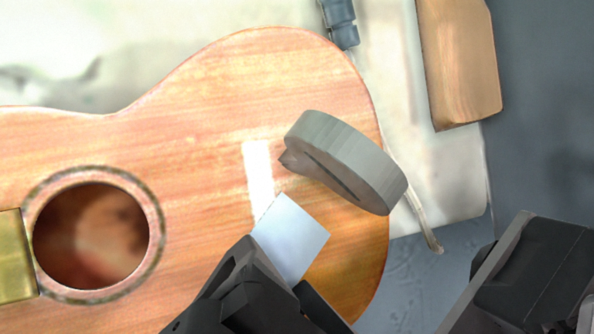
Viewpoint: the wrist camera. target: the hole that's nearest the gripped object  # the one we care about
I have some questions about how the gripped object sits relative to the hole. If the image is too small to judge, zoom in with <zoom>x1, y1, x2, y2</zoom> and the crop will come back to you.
<zoom>220, 120, 380, 280</zoom>
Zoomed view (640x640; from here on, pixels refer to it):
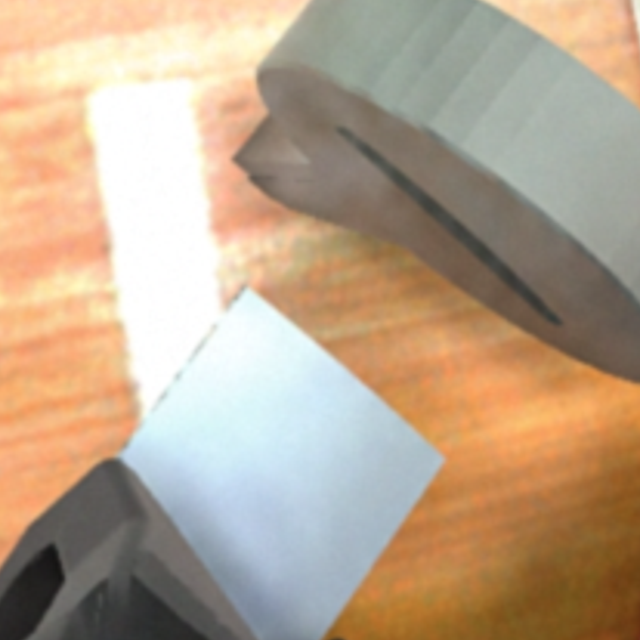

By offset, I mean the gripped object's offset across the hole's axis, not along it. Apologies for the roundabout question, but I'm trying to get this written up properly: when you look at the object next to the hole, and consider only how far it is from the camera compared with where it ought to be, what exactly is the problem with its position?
It's too far from the camera

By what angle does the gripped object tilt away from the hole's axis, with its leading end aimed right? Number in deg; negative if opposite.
-1

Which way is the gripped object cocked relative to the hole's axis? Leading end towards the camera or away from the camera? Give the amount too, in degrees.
Away, 4°

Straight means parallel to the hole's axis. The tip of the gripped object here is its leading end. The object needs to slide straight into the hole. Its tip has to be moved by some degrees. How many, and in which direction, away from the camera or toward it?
4 degrees, toward the camera.

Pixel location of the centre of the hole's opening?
(457, 230)

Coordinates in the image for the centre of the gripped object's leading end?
(348, 374)

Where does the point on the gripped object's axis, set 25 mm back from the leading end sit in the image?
(224, 545)

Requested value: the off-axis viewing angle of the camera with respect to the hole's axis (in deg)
78°

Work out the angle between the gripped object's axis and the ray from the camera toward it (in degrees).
79°

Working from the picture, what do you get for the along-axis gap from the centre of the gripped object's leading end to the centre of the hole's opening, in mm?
20.9 mm

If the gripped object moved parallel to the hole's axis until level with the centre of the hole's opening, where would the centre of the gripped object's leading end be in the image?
(451, 238)
